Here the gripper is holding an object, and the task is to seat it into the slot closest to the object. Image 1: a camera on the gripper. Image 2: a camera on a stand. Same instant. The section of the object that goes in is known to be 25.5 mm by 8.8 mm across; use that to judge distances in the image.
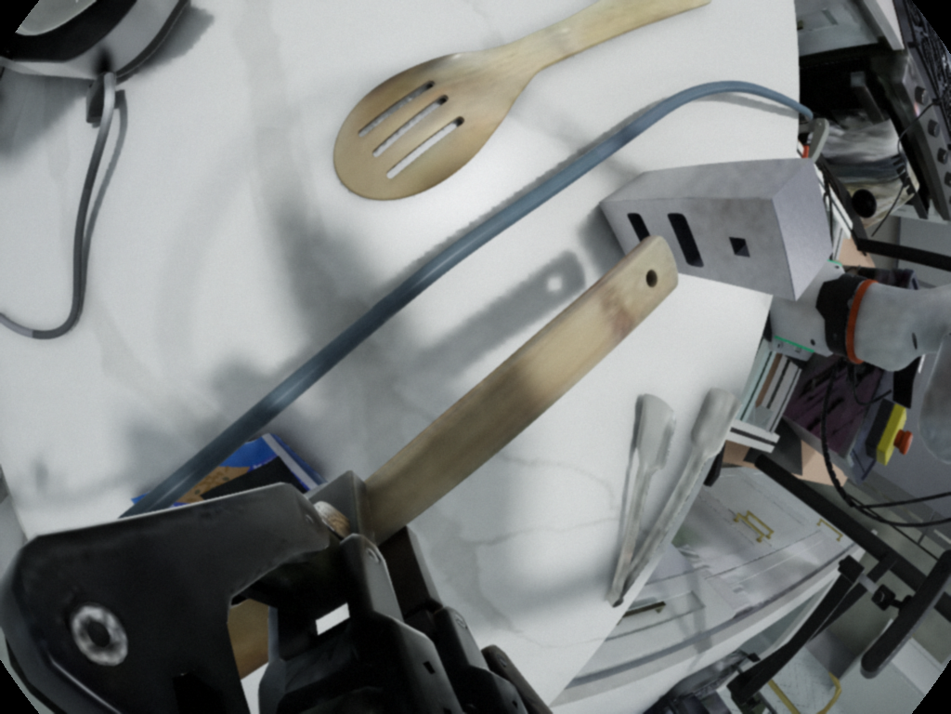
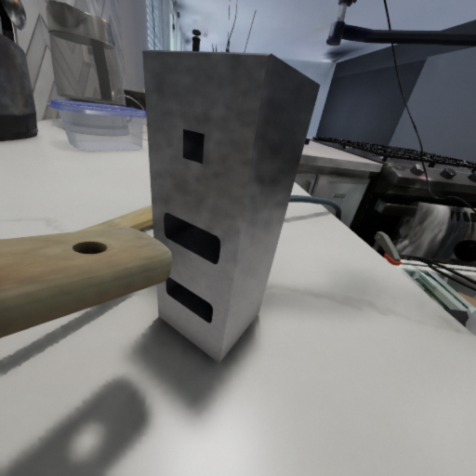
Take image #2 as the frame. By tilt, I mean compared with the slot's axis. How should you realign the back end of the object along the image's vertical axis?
Tilt it down

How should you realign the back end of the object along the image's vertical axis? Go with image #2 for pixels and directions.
Tilt it down

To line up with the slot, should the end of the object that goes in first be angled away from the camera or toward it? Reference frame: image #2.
toward

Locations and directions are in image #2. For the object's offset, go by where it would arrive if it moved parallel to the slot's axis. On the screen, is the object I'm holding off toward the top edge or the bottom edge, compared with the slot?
top

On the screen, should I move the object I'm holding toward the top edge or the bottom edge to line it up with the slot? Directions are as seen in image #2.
bottom
